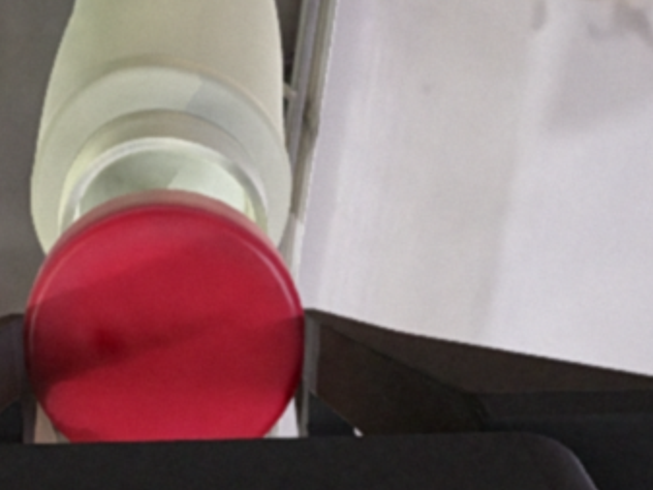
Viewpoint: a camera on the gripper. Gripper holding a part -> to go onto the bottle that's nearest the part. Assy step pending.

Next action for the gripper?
Swing the part's back end 8.3° away from the camera, pivoting on its leading end. Shift the part 6.5 mm towards the camera. Then push it straight on.
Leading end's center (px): (165, 321)
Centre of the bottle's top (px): (164, 241)
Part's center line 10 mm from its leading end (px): (165, 341)
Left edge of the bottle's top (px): (56, 245)
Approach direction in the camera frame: [-0.08, -0.43, 0.90]
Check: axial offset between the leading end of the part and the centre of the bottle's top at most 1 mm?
No
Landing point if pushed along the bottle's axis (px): (163, 280)
